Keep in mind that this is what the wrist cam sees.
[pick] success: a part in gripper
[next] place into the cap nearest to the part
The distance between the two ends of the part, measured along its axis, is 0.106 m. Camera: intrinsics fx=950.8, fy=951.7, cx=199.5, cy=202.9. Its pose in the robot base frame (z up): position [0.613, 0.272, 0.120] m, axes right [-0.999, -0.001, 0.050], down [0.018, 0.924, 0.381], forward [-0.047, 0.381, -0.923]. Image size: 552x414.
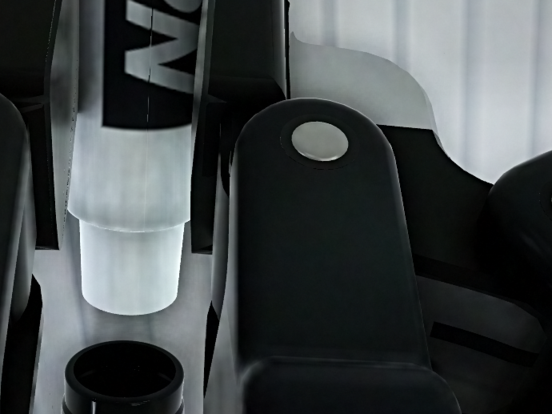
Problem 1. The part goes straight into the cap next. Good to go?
Not yet. Move the part 1.7 mm to the near side. Then push it straight in.
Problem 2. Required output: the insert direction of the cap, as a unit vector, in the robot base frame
[0.06, 1.00, 0.00]
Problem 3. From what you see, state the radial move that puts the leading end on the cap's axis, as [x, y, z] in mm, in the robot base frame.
[0.2, 0.0, 1.7]
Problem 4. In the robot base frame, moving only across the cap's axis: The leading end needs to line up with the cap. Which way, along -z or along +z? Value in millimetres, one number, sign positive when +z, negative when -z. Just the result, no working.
1.7
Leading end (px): (129, 290)
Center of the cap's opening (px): (124, 369)
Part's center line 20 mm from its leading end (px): (134, 142)
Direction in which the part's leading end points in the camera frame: [-0.06, 0.91, 0.40]
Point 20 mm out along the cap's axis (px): (130, 227)
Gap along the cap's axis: 10.5 mm
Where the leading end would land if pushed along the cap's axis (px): (126, 362)
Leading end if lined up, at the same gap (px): (127, 297)
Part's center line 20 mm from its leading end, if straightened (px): (135, 140)
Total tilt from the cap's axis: 2°
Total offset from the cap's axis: 1.7 mm
